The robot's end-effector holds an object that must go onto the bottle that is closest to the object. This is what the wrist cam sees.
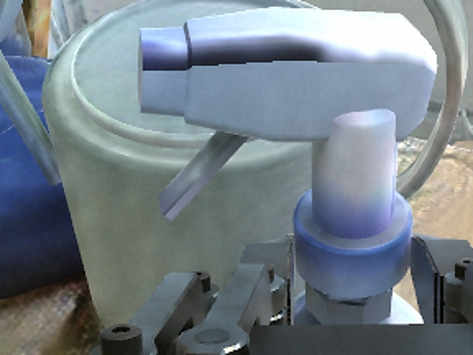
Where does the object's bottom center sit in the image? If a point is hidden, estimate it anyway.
(351, 256)
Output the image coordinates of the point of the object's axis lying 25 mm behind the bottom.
(353, 185)
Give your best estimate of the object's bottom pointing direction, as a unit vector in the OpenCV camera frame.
[-0.01, 0.82, 0.57]
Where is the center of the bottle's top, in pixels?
(350, 271)
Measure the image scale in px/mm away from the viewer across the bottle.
2.6
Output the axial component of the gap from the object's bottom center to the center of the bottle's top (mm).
10
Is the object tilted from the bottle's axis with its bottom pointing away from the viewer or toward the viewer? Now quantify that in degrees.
5 deg toward
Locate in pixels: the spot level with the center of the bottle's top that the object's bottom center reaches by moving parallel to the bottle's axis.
(351, 280)
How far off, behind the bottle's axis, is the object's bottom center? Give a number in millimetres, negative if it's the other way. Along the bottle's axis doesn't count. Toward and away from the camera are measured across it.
-4
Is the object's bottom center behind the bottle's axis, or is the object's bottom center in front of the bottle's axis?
In front
